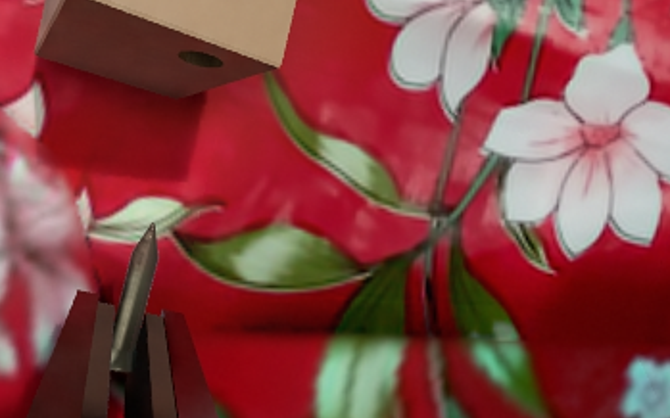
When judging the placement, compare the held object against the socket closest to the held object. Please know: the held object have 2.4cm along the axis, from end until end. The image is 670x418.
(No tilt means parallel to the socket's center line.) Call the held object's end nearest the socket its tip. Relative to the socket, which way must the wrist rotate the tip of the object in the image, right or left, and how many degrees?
Left, 1.7 degrees
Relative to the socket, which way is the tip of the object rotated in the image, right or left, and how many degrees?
Right, 1.7 degrees
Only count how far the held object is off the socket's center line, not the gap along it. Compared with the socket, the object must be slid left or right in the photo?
Right
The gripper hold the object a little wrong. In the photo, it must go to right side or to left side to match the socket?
Right side
